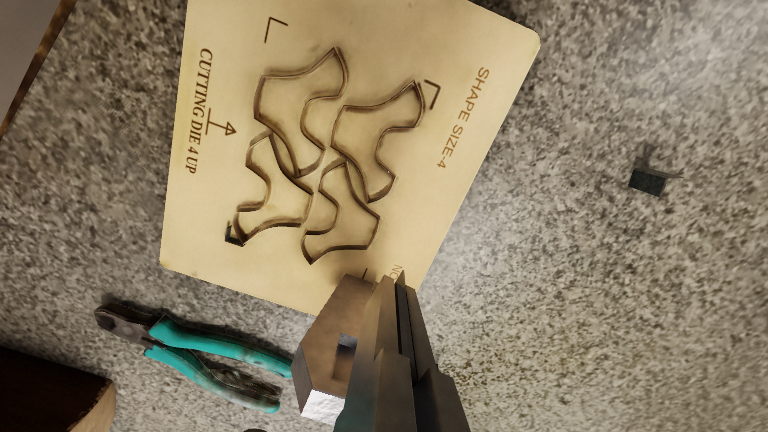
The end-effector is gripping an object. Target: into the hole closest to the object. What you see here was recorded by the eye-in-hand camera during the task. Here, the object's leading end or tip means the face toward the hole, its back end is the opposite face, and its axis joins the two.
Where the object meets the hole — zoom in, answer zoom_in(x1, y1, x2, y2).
zoom_in(250, 230, 450, 430)
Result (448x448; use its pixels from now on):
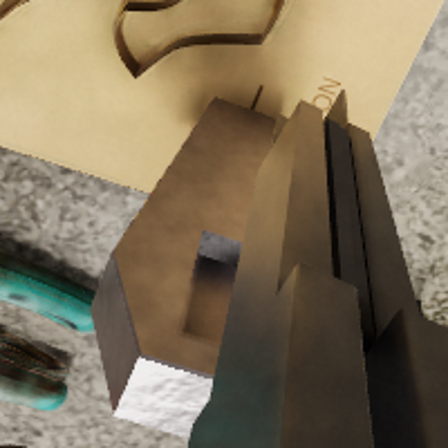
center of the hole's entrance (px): [217, 284]
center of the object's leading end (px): [293, 153]
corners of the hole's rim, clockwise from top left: [202, 229], [249, 244], [234, 350], [178, 332]
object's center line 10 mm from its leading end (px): [320, 108]
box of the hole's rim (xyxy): [178, 229, 249, 350]
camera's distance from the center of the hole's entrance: 15.1 cm
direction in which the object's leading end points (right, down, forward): [-0.49, 0.86, 0.15]
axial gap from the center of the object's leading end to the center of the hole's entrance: 0.0371 m
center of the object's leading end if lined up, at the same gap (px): [281, 145]
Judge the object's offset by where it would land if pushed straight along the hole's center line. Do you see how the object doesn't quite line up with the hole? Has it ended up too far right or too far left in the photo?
It's ended up too far right.
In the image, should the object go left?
Yes
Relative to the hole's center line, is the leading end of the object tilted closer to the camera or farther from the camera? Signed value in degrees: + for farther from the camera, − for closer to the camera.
-12
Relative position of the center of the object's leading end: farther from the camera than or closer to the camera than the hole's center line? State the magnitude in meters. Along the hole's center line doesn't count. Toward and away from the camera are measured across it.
closer, 0.0003 m
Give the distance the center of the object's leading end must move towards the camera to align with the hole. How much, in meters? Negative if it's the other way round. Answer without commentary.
-0.0003
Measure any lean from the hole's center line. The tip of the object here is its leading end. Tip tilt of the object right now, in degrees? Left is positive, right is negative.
+5°
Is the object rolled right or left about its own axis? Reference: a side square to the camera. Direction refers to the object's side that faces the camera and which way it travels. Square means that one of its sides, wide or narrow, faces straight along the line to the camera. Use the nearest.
right
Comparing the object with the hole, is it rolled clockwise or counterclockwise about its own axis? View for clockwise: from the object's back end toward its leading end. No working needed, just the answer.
clockwise
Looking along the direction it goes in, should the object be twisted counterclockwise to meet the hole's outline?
Yes.
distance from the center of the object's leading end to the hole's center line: 0.0026 m
